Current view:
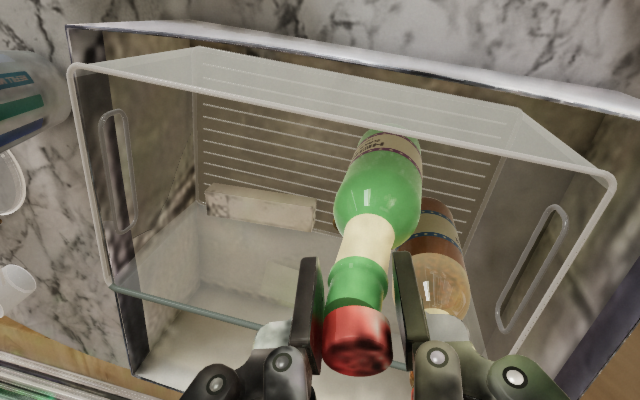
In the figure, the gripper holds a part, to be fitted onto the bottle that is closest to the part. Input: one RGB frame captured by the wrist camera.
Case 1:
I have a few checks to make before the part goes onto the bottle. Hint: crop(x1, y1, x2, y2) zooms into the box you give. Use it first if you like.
crop(280, 260, 420, 400)
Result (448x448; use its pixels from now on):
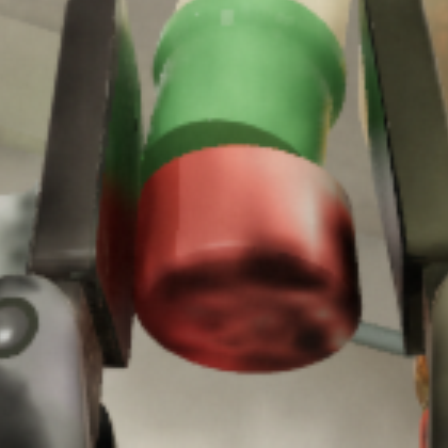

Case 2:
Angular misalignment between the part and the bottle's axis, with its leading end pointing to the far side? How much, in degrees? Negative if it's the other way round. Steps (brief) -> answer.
Leading end at [244, 212]
10 mm back along its center line: [244, 292]
If it were straight, that would be at [234, 282]
The difference has a component of 9.5 px to the far side
At about 6.42 px/mm, that's 9.5 / 6.42 = 1.5 mm
Its rear end leans asin(1.5 / 10) = 9° that way, so its leading end points to the near side
Final answer: -9

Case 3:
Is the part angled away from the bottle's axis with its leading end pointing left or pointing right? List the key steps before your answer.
Leading end at [244, 212]
10 mm back along its center line: [244, 292]
If it were straight, that would be at [234, 282]
The difference has a component of 11.3 px right
At about 9.44 px/mm, that's 11.3 / 9.44 = 1.2 mm
Its rear end leans asin(1.2 / 10) = 7° that way, so its leading end points left
Final answer: left

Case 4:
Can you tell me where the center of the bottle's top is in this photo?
[228, 189]

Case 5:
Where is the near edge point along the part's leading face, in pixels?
[257, 145]

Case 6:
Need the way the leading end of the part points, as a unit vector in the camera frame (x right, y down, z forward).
[0.09, -0.60, 0.80]

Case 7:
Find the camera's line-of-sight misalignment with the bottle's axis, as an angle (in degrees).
46°

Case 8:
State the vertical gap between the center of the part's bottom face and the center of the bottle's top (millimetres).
2.6 mm

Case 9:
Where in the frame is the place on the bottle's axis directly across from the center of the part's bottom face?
[225, 206]
